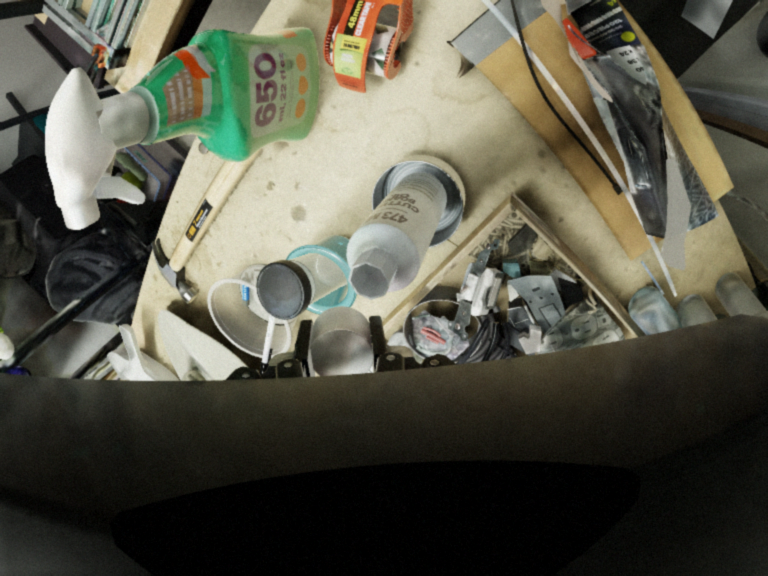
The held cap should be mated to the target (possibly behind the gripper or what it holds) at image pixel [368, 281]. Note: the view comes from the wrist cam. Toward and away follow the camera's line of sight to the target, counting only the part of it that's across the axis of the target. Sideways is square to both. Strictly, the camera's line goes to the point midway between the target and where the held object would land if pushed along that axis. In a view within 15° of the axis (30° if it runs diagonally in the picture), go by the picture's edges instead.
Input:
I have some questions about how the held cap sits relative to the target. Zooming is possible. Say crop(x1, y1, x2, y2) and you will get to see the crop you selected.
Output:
crop(280, 230, 450, 400)
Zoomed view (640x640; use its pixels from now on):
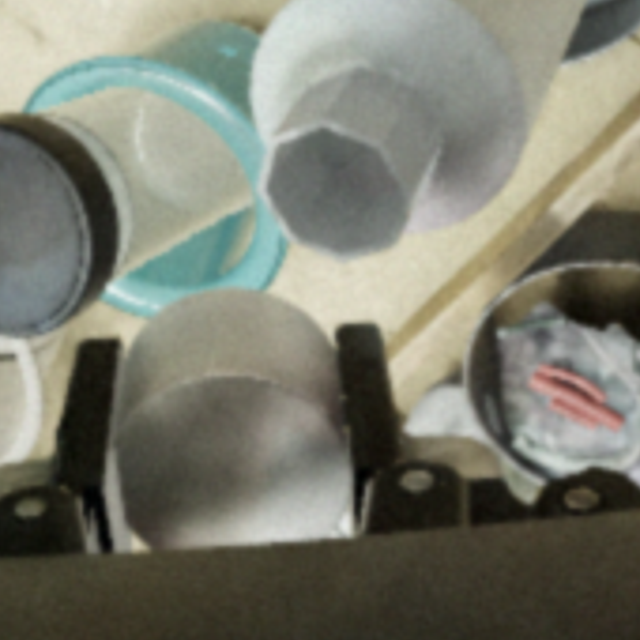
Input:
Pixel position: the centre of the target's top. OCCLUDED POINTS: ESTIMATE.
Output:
[332, 193]
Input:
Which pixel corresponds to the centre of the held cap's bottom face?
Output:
[232, 385]
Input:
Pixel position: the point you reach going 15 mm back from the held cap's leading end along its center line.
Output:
[231, 439]
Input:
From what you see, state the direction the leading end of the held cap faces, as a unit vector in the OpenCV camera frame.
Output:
[-0.09, -0.39, 0.91]
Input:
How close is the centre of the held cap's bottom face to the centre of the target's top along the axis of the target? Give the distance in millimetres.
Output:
39 mm
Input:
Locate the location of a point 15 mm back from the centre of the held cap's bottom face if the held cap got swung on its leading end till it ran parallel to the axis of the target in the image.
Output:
[193, 450]
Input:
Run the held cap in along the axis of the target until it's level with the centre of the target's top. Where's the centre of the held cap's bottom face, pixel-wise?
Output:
[316, 244]
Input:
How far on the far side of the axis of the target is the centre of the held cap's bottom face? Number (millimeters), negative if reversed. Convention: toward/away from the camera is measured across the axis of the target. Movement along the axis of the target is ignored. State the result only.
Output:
11
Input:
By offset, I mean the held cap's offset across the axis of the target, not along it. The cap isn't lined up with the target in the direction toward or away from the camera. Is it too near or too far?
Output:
Too far
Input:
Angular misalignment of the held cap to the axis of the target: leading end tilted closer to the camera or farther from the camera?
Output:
farther
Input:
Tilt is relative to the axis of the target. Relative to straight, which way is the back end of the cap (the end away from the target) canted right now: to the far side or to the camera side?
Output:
Camera side
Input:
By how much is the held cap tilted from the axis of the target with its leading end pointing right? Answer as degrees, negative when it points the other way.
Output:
-14
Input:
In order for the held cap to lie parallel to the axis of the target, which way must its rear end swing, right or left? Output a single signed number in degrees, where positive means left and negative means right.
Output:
14
